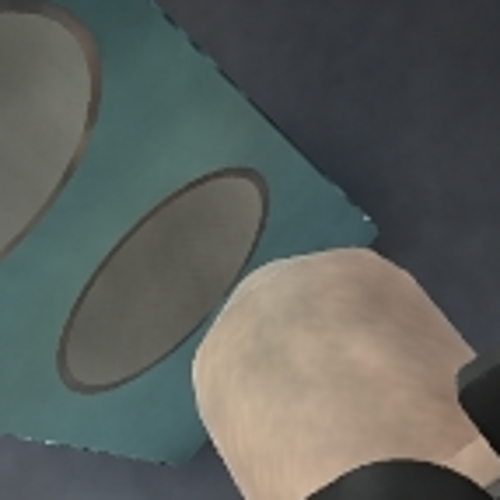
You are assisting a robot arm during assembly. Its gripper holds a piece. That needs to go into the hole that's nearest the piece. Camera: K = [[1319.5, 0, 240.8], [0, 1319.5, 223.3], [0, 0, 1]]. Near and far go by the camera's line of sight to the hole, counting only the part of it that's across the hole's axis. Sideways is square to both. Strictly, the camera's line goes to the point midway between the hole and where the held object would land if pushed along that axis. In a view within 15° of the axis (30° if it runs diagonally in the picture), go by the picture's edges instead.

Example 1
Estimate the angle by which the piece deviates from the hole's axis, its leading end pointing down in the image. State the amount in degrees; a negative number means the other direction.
-13
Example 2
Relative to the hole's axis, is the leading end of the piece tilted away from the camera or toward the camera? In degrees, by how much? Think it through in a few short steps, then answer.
If it were straight, the piece would be seen about 69° from end-on
It's seen about 63° from end-on
Its tail end leans 69 - 63 = 6° toward the camera, so its leading end points away from the camera
Answer: away, 6 deg
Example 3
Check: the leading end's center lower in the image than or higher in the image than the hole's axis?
higher
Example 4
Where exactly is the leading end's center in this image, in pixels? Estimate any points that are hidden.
x=263, y=284
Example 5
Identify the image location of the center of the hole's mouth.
x=168, y=283
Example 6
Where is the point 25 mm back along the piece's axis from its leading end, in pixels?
x=372, y=445
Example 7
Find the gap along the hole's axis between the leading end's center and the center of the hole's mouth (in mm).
9.6 mm
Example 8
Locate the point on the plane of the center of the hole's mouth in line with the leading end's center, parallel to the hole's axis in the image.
x=210, y=238
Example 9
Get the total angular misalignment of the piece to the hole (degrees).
15 deg
